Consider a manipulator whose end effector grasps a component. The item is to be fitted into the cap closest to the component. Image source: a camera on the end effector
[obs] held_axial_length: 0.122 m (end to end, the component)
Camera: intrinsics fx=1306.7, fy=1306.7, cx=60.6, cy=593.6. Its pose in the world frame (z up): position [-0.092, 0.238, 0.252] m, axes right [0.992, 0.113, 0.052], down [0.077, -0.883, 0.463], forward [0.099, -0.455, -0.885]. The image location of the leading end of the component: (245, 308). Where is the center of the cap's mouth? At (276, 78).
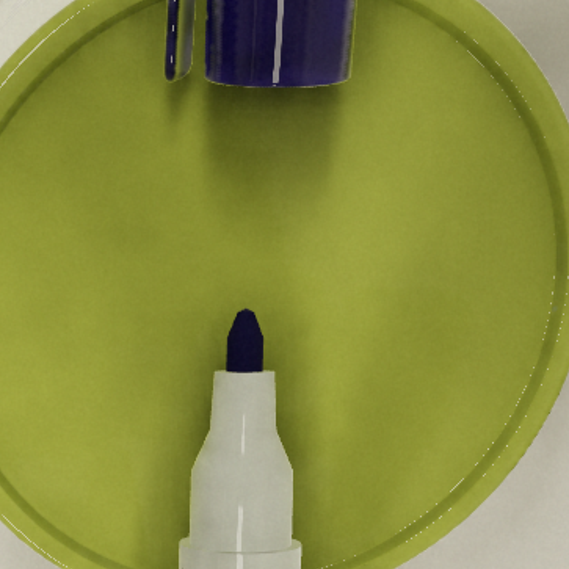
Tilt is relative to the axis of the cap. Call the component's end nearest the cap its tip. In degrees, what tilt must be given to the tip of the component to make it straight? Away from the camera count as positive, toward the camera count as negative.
-15°
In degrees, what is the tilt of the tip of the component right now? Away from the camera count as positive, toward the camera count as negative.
+15°
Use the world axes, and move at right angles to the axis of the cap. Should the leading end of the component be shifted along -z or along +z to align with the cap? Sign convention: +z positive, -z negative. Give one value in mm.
4.2
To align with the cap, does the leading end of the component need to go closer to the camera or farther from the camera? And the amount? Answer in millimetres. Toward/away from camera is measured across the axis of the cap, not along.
3.9 mm closer
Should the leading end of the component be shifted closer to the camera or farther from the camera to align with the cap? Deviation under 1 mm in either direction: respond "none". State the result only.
closer
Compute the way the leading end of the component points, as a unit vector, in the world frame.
[-0.10, 0.96, -0.26]
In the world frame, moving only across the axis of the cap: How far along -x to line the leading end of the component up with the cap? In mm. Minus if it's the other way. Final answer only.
-1.3
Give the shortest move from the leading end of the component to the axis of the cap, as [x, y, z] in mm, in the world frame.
[1.3, 0.1, 4.2]
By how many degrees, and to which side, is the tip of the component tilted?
2° to the left
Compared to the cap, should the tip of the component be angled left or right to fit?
Right.
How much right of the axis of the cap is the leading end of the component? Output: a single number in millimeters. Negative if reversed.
-2.1
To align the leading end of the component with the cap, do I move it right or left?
right
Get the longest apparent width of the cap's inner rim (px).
124
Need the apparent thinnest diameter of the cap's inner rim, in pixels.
15
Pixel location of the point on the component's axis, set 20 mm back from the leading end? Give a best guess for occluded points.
(241, 474)
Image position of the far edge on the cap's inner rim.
(276, 71)
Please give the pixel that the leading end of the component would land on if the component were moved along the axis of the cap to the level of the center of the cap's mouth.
(257, 74)
